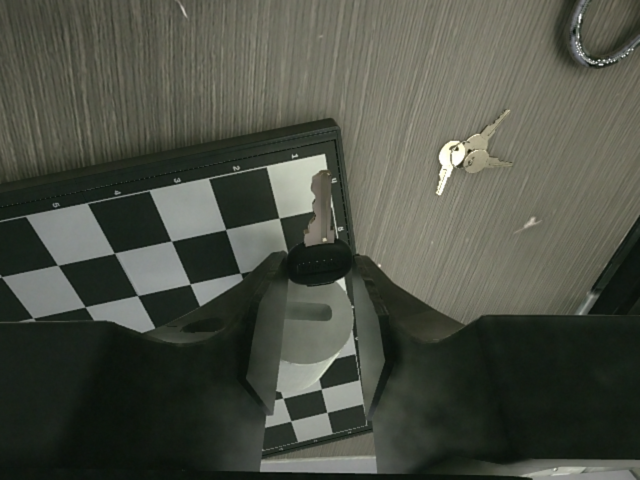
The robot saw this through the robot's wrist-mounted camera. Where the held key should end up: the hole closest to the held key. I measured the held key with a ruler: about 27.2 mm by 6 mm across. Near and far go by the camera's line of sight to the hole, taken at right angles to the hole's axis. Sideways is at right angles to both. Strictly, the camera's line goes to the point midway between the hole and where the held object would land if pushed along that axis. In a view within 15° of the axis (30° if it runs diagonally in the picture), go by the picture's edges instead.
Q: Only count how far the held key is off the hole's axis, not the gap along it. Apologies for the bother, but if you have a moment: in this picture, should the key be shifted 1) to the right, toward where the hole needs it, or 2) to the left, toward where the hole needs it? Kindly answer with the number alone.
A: 2
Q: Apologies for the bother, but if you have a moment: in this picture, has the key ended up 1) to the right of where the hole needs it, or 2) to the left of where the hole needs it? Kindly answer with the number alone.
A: 1
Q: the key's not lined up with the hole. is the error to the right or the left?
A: to the right
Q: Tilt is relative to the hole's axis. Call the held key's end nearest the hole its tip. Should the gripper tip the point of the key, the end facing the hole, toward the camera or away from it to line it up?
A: Toward the camera
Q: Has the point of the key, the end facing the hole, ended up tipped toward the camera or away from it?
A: Away from it
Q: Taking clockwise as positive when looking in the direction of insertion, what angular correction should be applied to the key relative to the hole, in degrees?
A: 7°
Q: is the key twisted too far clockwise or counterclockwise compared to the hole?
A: counterclockwise
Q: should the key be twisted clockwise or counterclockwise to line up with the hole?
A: clockwise
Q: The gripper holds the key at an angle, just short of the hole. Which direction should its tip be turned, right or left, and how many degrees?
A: Left, 12 degrees
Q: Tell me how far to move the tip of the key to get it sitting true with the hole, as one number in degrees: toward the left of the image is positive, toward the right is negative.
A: 12°
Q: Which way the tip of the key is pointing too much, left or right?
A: It points too much to the right.
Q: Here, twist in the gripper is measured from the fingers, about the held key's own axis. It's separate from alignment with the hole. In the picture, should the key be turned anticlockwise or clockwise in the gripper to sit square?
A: clockwise
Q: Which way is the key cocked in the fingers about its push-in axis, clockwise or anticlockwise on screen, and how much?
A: anticlockwise, 9°
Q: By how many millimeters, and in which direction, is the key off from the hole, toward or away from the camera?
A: 0.9 mm away from the camera
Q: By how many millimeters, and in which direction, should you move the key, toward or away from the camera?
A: 0.9 mm toward the camera
